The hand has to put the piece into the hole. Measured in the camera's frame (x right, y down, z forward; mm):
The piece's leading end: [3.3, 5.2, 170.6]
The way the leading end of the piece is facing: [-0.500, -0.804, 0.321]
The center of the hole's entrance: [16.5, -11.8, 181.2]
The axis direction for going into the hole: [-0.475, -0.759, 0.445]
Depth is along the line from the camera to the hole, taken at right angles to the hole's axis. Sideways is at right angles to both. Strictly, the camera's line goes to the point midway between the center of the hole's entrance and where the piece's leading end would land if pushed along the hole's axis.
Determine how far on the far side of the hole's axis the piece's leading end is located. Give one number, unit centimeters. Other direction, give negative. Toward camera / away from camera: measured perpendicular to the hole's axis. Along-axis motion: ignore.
-0.7
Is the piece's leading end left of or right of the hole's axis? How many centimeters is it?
2.0 cm left
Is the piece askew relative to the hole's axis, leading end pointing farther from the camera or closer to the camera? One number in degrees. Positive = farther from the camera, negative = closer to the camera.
-8
